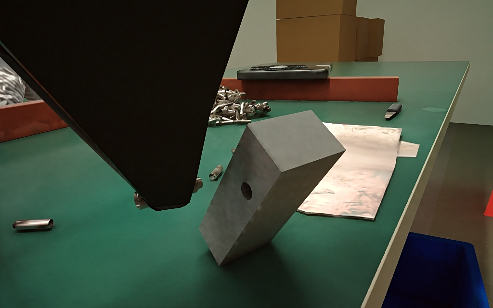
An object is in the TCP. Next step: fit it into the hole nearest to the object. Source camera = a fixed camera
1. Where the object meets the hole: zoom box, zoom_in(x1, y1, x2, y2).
zoom_in(80, 50, 290, 260)
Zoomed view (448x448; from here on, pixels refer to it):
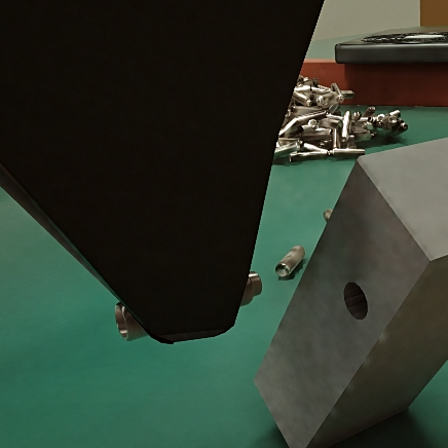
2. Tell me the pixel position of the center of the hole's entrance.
(355, 301)
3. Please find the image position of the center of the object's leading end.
(257, 282)
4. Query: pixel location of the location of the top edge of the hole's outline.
(349, 282)
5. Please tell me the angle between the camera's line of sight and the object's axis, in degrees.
65
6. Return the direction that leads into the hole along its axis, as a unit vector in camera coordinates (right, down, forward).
[0.79, -0.22, 0.57]
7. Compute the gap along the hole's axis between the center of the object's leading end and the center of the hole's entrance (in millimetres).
18.7
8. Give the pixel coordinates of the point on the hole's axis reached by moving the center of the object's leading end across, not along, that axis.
(260, 334)
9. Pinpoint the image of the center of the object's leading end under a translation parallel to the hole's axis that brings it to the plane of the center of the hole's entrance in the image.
(355, 252)
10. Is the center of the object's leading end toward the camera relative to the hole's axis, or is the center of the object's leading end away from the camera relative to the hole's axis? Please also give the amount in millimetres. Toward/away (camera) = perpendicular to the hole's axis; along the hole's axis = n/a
4.6 mm toward
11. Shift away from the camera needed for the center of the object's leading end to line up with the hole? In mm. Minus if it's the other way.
4.6
